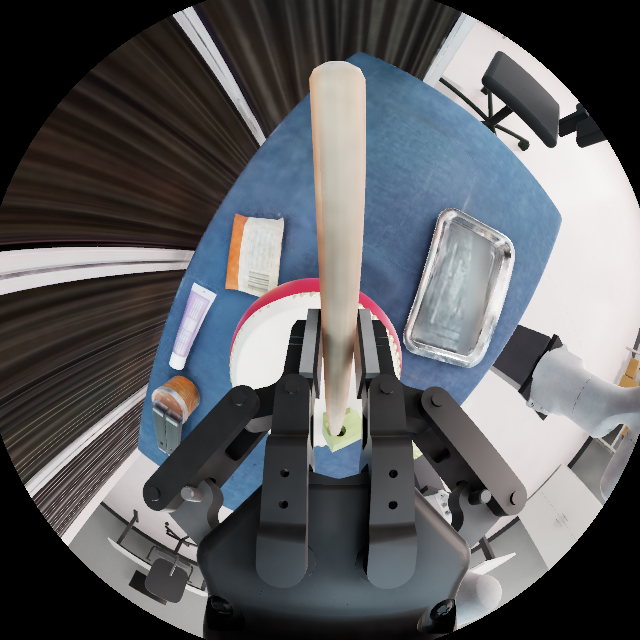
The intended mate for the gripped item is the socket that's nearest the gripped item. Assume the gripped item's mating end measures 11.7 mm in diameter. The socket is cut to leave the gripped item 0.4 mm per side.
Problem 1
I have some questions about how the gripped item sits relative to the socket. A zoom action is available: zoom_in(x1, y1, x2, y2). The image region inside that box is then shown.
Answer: zoom_in(270, 370, 370, 470)
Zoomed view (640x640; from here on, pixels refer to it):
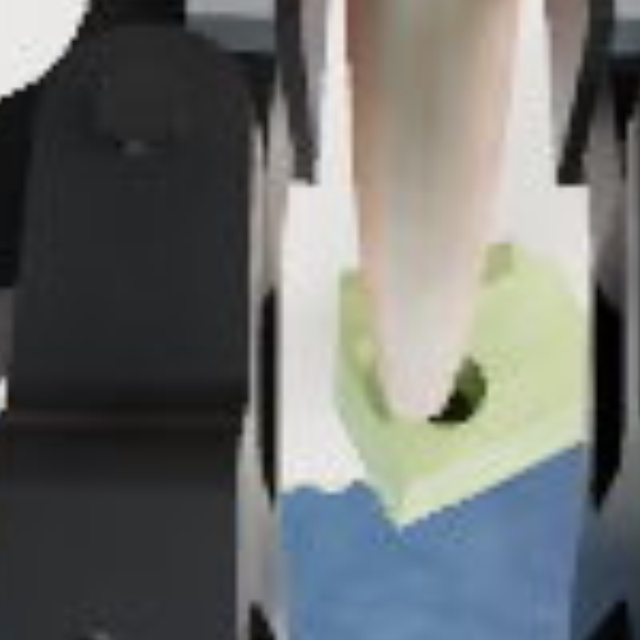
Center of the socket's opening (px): (444, 386)
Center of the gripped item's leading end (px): (416, 392)
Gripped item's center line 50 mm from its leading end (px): (423, 248)
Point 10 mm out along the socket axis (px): (450, 366)
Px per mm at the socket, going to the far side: 6.3
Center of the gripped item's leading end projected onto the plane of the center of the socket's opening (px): (414, 398)
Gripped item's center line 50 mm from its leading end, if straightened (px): (446, 268)

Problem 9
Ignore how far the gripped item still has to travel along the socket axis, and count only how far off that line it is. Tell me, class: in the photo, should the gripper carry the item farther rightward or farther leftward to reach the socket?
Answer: It should carry it farther rightward.

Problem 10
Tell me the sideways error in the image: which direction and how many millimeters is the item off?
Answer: Left, 3.7 mm

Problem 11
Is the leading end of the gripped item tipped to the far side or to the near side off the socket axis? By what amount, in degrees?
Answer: Near side, 2.0°

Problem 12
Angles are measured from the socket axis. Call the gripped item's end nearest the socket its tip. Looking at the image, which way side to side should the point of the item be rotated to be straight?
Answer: Left

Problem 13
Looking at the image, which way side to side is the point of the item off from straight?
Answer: Right
